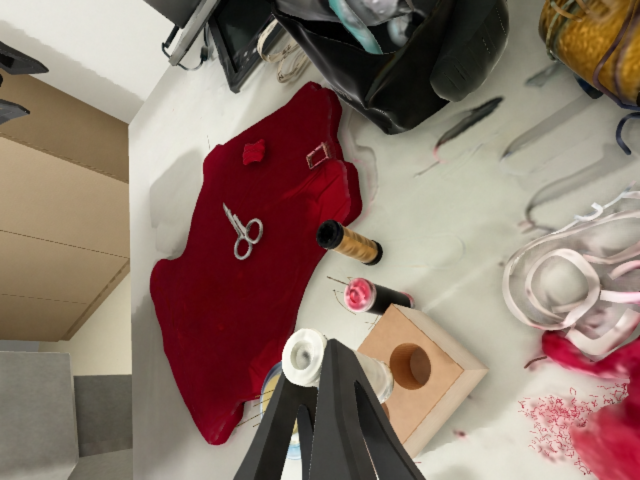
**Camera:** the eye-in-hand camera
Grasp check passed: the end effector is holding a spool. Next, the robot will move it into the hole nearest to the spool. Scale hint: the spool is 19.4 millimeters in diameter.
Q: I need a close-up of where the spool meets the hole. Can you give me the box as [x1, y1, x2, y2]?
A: [260, 250, 490, 480]
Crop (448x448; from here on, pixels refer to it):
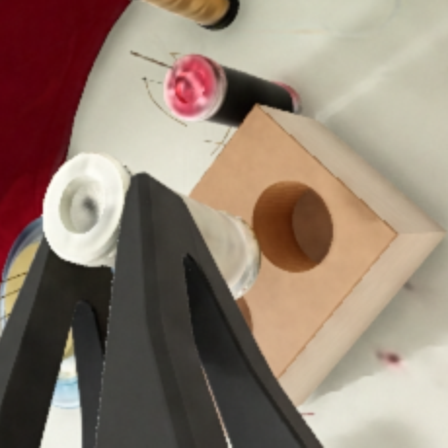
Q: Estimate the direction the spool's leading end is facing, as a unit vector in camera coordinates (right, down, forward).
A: [0.56, 0.46, 0.69]
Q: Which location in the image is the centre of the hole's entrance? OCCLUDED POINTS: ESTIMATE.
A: (290, 225)
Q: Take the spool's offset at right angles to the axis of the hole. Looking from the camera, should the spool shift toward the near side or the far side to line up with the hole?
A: Near side
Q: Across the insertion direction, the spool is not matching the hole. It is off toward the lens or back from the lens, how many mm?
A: Back from the lens, 6.2 mm.
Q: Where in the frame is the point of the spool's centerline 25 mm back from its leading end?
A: (171, 236)
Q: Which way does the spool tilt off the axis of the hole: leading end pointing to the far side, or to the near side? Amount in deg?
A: far side, 5°
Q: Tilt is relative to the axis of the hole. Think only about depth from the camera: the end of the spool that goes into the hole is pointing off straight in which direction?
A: Away from the camera
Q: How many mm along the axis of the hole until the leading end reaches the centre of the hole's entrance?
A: 25.2 mm
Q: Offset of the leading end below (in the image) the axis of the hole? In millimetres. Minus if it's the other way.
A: 6.6
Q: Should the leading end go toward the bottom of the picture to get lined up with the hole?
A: no
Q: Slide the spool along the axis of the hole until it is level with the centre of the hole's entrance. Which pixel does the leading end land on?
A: (272, 253)
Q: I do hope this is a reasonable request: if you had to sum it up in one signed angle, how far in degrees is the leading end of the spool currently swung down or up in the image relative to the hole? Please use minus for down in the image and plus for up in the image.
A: -11°
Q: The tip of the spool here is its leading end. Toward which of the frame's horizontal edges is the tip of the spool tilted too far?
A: Toward the bottom edge
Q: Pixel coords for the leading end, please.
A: (224, 256)
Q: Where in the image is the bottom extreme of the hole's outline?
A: (297, 272)
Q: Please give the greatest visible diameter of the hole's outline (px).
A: 94 px
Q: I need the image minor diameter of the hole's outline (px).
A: 79 px
